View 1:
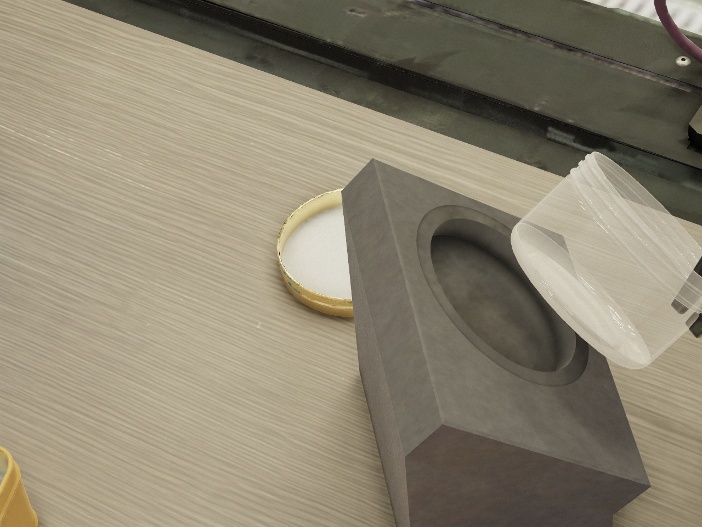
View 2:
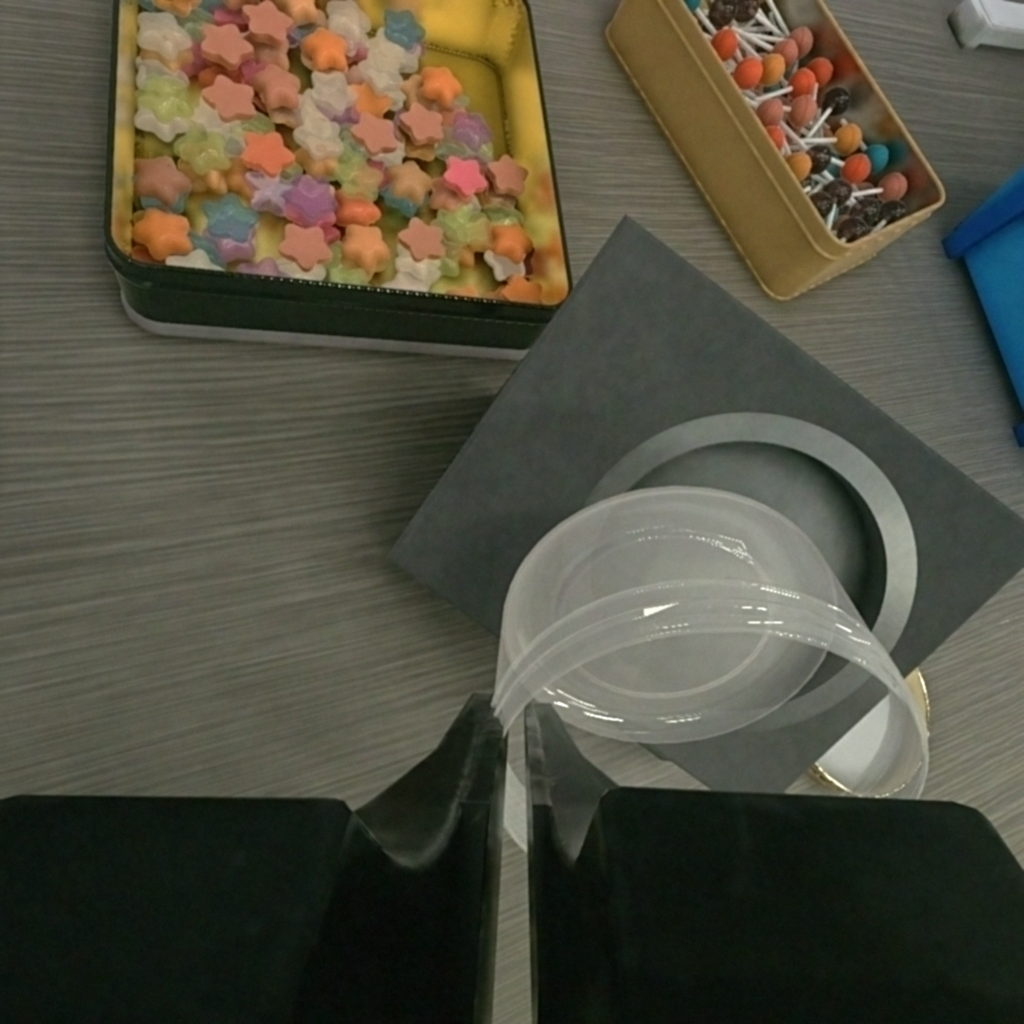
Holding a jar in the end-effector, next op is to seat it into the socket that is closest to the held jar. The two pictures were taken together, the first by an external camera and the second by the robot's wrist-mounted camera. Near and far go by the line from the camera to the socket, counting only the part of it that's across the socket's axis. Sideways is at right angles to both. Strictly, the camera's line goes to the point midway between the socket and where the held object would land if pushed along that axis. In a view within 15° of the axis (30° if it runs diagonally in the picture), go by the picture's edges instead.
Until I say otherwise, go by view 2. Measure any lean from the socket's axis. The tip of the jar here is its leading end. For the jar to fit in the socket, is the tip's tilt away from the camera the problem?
No
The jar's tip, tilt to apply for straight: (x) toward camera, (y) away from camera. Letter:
y
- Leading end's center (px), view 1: (571, 303)
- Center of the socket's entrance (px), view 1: (504, 293)
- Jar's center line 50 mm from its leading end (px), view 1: (657, 224)
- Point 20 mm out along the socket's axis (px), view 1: (534, 266)
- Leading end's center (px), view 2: (661, 614)
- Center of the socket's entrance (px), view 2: (733, 583)
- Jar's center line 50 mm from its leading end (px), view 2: (697, 781)
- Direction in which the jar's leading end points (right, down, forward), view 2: [0.06, -0.51, 0.86]
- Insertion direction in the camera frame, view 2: [0.12, -0.25, 0.96]
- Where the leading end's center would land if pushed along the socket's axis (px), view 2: (653, 583)
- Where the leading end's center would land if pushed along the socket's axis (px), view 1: (537, 333)
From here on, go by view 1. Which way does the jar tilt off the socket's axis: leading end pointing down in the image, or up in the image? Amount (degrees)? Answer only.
Down, 1°
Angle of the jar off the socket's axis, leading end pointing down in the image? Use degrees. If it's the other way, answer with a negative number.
1
